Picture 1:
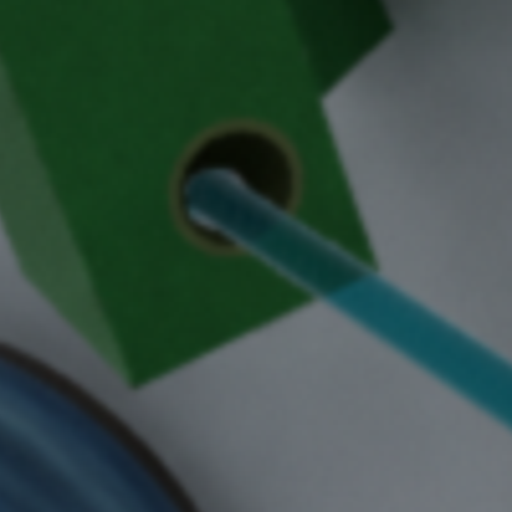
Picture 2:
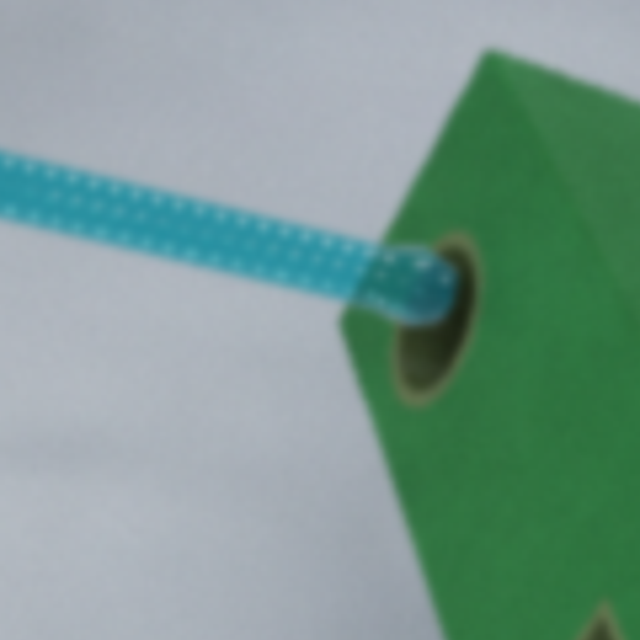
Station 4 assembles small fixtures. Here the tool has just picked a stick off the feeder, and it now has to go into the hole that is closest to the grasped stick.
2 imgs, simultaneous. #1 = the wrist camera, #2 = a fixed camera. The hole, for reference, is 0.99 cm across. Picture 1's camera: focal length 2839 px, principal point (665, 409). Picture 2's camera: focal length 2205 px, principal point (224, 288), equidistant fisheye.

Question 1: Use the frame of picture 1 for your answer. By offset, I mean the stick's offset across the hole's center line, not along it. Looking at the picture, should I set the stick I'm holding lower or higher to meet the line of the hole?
lower
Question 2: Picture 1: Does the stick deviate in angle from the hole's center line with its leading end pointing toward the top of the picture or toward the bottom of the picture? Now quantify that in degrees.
down, 1°
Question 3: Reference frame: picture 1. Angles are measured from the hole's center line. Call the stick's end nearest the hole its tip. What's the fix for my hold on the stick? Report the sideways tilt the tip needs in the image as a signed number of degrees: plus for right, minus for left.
3°
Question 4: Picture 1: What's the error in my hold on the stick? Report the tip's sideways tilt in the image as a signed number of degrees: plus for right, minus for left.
-3°
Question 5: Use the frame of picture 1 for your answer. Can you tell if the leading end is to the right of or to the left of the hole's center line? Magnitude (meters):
left, 0.0032 m
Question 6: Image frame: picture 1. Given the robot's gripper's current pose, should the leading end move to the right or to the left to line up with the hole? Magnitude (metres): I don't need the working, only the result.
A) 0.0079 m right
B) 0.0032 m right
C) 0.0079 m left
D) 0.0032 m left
B
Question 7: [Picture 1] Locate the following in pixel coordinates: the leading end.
(203, 189)
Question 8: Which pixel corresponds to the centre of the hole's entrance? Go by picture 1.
(236, 188)
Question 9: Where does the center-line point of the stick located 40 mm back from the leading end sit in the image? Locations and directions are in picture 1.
(434, 343)
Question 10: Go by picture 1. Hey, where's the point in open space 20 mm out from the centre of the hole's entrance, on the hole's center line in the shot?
(331, 264)
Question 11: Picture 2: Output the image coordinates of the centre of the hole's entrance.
(435, 319)
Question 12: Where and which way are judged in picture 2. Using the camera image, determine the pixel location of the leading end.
(450, 294)
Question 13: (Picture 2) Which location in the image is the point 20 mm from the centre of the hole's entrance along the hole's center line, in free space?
(155, 235)
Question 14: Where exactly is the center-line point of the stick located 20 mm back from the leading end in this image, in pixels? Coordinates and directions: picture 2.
(157, 223)
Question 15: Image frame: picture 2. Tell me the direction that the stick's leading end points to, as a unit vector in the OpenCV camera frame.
[0.92, 0.22, 0.31]
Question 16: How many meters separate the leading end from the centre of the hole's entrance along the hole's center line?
0.0008 m
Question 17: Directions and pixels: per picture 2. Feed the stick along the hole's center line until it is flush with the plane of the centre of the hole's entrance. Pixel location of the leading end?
(461, 297)
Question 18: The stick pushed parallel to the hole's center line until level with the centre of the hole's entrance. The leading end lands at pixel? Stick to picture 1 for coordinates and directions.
(200, 186)
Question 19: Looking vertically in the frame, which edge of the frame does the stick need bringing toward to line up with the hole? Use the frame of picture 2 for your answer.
The bottom edge
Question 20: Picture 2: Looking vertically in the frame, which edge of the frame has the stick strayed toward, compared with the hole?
The top edge
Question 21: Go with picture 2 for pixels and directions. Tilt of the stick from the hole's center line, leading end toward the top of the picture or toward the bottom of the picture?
up
